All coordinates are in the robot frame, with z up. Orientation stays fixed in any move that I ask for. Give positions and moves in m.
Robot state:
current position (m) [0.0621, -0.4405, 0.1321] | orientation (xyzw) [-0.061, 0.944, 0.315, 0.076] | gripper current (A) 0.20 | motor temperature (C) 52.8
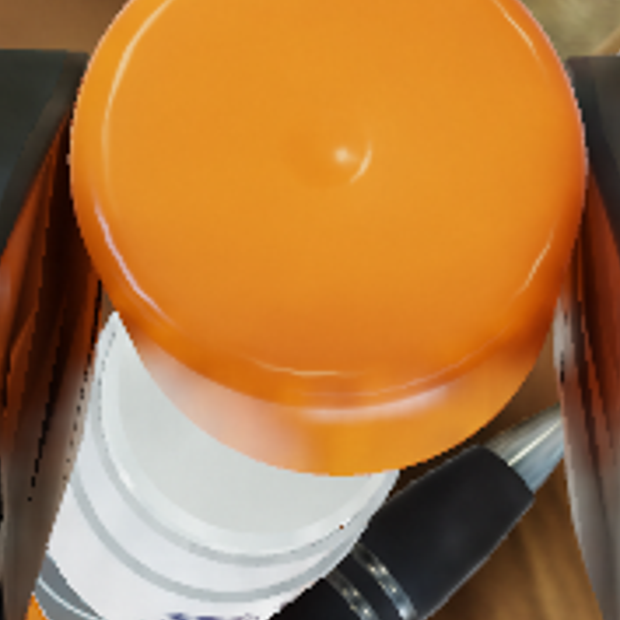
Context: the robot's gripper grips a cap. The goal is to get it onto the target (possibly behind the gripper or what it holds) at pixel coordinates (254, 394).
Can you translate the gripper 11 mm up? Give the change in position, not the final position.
[0.0000, 0.0000, 0.0110]
